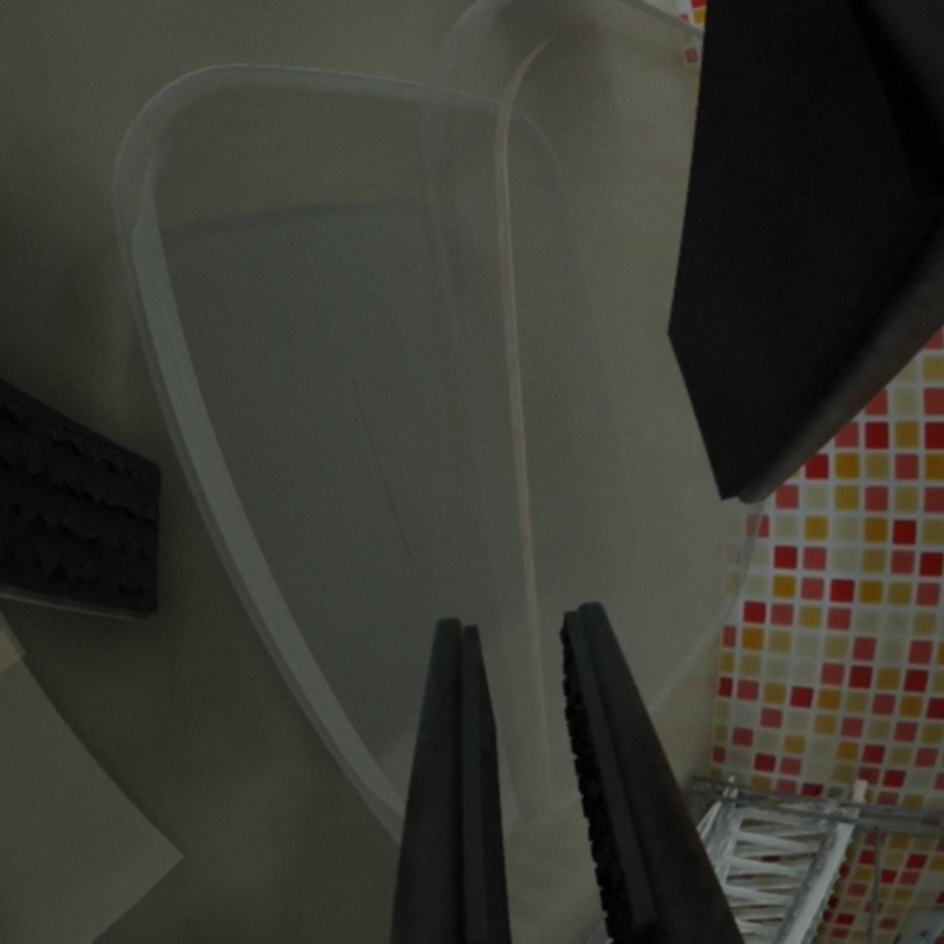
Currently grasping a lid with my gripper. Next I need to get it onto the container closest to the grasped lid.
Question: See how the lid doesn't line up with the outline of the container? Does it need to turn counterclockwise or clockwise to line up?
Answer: clockwise
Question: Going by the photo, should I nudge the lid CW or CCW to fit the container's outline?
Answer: Nudge it 3° CW.
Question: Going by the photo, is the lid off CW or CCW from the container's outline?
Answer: It's off 3° CCW.
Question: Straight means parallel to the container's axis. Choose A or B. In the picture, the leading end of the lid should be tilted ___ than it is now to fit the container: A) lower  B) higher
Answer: A
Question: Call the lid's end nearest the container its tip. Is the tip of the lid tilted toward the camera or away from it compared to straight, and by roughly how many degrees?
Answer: Away from the camera, 3°
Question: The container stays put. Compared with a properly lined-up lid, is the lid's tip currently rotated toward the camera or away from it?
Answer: The tip is rotated 3° away from the camera.
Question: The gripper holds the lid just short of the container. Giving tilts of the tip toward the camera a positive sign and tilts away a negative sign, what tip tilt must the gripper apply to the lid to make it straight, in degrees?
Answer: +3°
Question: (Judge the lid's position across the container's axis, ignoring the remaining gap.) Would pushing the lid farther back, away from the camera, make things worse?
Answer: Yes
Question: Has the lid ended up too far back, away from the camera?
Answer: Yes
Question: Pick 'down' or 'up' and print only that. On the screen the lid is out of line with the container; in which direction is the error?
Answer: up
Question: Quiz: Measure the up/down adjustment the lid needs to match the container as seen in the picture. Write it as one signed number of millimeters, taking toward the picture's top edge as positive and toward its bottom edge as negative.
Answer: -1 mm
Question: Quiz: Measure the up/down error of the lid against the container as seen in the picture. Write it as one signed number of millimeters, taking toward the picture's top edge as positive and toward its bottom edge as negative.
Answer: +1 mm
